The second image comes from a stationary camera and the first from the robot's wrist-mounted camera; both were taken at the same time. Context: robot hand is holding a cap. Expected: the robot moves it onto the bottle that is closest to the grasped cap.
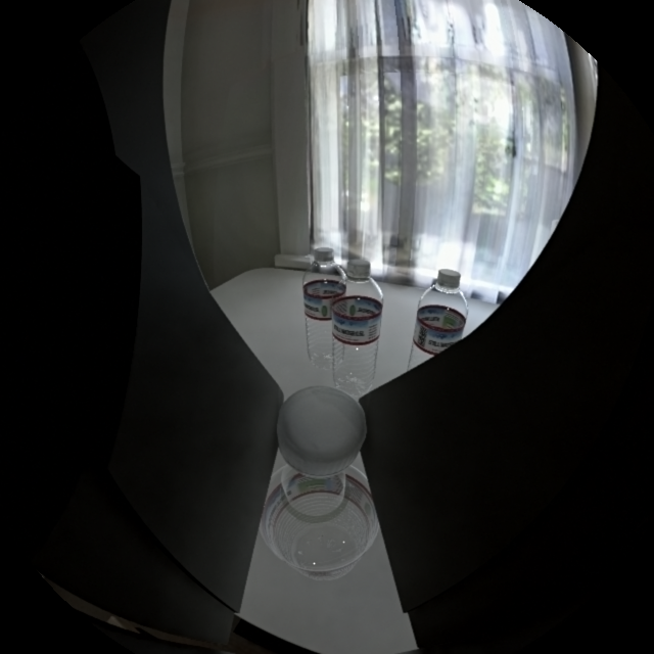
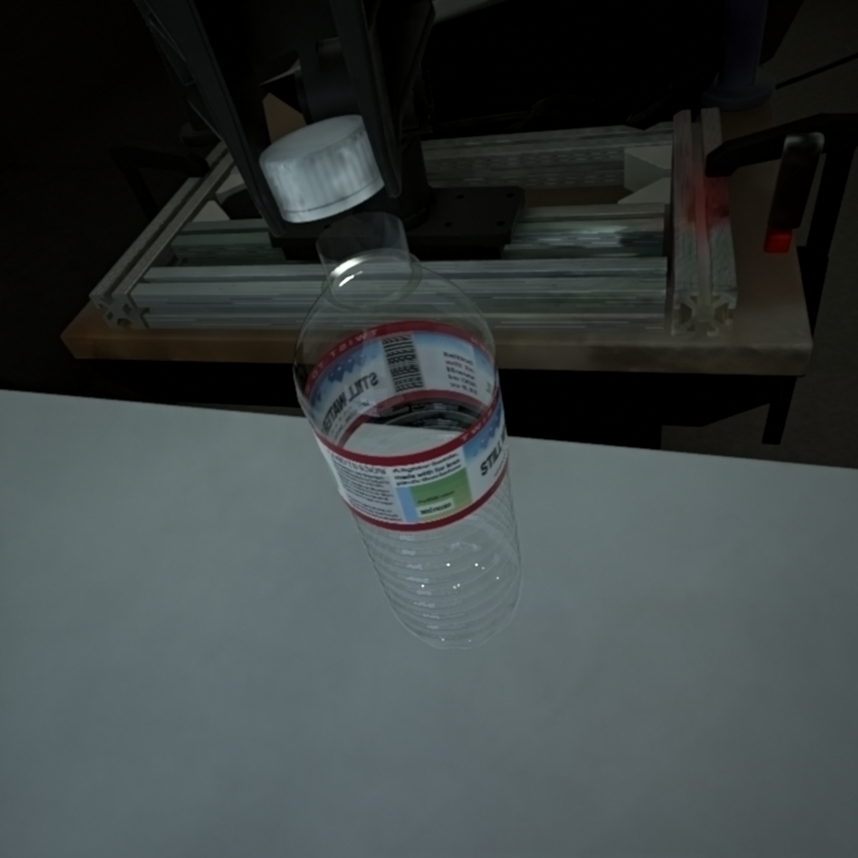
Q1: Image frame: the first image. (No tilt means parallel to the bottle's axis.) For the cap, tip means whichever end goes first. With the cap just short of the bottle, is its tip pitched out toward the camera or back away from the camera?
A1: Back away from the camera

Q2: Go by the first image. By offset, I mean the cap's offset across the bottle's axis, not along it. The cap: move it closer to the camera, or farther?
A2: Closer

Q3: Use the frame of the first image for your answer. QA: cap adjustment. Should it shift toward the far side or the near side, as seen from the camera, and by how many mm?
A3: Near side, 6.6 mm

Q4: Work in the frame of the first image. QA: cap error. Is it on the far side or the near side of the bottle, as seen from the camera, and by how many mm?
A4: Far side, 6.6 mm

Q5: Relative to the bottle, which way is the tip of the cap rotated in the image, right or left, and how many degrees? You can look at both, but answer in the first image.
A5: Left, 6 degrees

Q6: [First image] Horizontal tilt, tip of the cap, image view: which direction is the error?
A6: Left

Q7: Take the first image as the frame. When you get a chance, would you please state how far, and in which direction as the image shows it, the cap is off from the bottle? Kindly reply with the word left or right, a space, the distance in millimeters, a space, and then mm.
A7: right 3.5 mm

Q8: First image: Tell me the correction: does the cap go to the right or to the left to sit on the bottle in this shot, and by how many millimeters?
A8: To the left, 3.5 millimeters
